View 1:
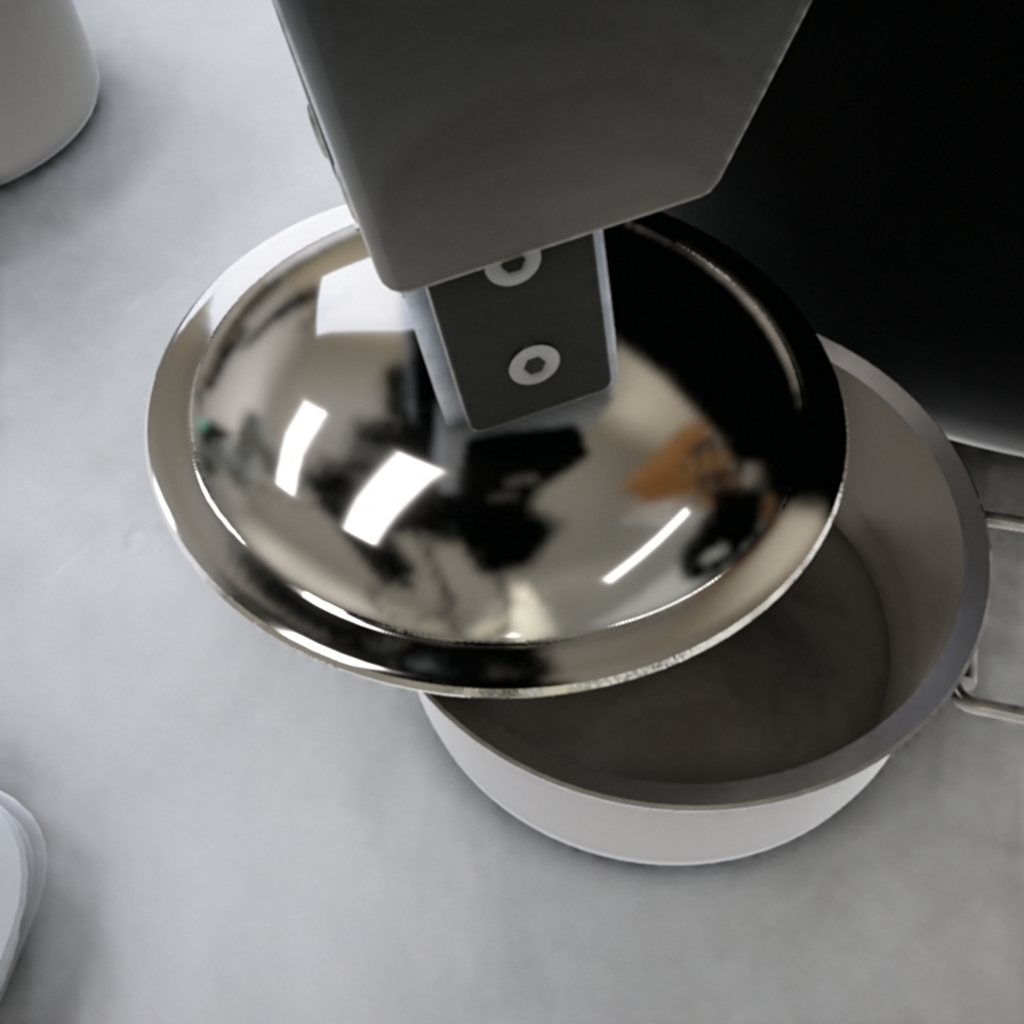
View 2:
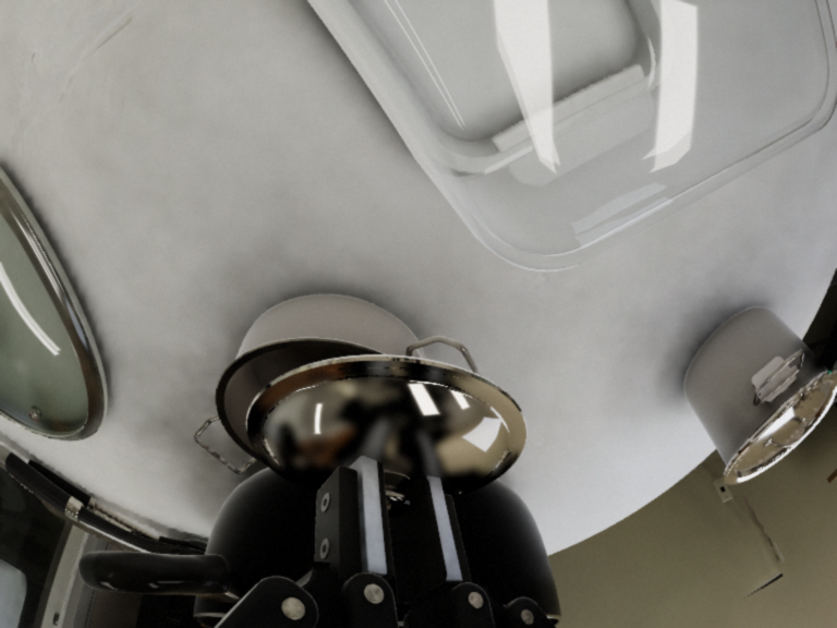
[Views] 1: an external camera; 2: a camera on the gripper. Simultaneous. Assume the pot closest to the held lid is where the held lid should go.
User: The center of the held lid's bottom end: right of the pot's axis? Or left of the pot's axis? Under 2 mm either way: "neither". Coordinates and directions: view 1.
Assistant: left
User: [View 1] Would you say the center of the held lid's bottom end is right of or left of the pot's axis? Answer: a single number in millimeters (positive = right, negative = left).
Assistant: -25.0
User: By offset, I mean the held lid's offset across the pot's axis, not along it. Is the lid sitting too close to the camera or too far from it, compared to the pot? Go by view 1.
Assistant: Too far
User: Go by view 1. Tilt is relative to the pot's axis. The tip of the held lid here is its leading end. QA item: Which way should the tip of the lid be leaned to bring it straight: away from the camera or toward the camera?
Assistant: The tip should be leaned 2° away from the camera.
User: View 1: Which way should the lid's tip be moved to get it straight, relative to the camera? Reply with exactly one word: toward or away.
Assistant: away
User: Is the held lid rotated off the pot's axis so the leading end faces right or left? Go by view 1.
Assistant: left
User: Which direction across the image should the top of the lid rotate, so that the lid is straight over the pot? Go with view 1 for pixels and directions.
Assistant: Left
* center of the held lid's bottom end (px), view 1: (499, 401)
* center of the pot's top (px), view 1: (670, 511)
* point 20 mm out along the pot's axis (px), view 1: (680, 422)
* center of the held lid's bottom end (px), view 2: (385, 447)
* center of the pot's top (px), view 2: (325, 427)
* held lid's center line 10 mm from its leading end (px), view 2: (385, 472)
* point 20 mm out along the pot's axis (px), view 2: (320, 470)
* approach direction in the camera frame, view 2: [-0.06, -0.58, 0.81]
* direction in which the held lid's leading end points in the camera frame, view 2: [-0.03, -0.64, 0.77]
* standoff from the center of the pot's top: 16.0 mm
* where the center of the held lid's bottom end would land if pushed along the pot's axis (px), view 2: (385, 412)
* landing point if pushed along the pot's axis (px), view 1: (505, 471)
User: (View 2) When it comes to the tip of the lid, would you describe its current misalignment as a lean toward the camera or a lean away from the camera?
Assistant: Toward
